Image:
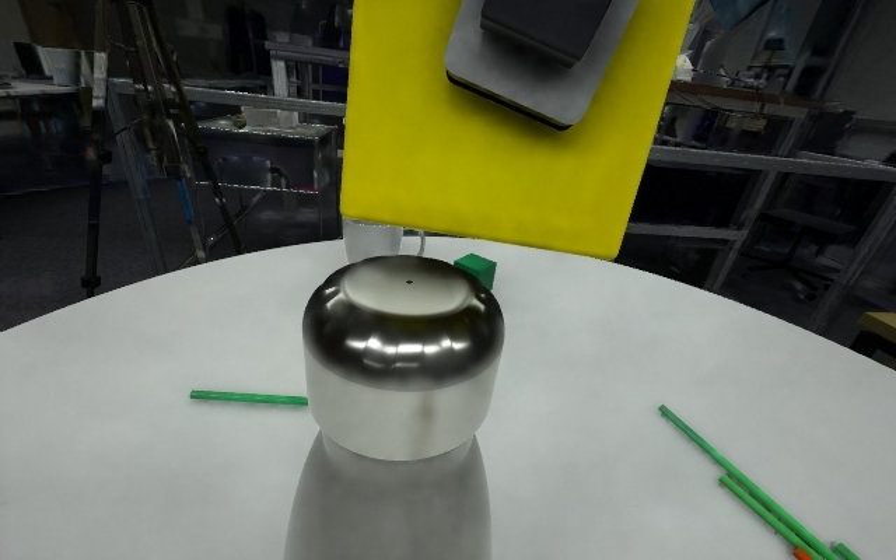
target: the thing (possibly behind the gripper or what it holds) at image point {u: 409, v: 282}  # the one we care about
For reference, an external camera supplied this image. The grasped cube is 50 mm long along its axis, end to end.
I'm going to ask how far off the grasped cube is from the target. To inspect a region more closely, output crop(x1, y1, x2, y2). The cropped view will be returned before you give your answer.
crop(240, 50, 670, 480)
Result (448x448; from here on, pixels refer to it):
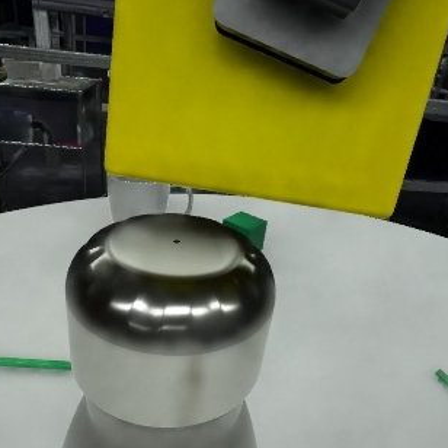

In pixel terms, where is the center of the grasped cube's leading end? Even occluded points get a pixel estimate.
(243, 175)

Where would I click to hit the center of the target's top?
(177, 241)

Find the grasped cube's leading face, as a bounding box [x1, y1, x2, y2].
[100, 147, 393, 222]

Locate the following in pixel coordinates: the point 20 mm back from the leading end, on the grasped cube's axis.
(260, 80)

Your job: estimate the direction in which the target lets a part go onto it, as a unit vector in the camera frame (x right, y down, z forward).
[-0.11, 0.88, 0.46]

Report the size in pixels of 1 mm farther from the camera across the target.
2.4

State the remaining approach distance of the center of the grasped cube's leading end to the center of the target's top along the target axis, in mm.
10.1 mm

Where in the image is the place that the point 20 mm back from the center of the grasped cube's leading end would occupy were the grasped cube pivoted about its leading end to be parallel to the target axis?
(257, 79)

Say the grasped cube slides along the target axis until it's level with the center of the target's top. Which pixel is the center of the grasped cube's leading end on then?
(237, 216)

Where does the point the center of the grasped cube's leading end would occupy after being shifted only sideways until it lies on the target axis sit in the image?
(180, 194)

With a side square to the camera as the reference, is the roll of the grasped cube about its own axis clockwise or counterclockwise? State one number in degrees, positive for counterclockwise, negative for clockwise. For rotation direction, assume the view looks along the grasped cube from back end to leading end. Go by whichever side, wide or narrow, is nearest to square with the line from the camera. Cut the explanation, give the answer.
3.3

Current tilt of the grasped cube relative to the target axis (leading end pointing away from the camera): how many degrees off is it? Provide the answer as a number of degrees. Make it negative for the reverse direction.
-9.0

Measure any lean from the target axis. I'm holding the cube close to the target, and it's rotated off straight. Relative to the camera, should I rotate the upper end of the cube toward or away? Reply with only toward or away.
toward

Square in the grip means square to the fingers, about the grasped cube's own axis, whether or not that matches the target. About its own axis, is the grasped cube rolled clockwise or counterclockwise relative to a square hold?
counterclockwise

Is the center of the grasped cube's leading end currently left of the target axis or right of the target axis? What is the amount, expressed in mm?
right, 12.4 mm

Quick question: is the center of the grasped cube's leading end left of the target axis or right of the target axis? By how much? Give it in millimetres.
right, 12.4 mm

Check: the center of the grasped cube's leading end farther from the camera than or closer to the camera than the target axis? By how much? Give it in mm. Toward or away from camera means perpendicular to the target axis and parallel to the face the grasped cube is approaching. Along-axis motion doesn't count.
farther, 16.0 mm

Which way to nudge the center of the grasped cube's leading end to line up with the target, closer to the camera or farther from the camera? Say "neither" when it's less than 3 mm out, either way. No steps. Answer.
closer

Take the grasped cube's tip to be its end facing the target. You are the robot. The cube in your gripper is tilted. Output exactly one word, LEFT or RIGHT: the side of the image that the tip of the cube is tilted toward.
LEFT

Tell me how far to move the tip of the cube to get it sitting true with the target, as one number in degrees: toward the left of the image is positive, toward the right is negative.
-2.5°
